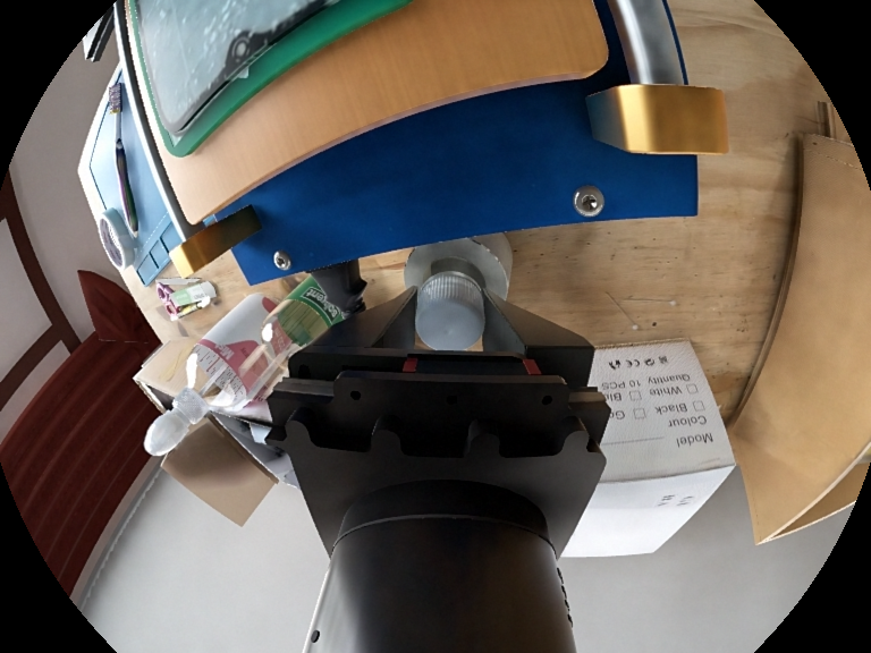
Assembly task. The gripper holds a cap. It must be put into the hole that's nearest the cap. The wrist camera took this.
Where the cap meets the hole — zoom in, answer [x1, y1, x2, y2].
[390, 240, 510, 360]
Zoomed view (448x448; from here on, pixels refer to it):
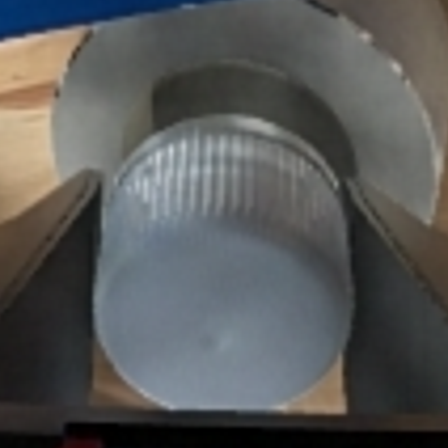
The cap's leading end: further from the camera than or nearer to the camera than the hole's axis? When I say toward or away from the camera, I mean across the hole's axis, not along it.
further
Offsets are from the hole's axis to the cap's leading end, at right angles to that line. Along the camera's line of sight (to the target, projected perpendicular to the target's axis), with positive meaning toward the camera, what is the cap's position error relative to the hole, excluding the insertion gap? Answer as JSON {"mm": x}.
{"mm": -2.6}
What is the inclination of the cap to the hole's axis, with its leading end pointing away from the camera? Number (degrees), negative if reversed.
5
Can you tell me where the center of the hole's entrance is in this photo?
(237, 168)
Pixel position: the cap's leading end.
(225, 219)
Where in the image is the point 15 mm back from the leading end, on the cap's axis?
(224, 285)
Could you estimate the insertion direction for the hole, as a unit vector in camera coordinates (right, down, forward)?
[0.27, -0.60, 0.75]
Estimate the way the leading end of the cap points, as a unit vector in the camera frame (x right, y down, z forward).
[0.05, -0.61, 0.79]
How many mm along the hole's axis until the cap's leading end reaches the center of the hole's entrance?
8.6 mm
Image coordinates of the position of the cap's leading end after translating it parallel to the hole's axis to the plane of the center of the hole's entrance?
(240, 186)
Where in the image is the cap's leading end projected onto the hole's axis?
(223, 201)
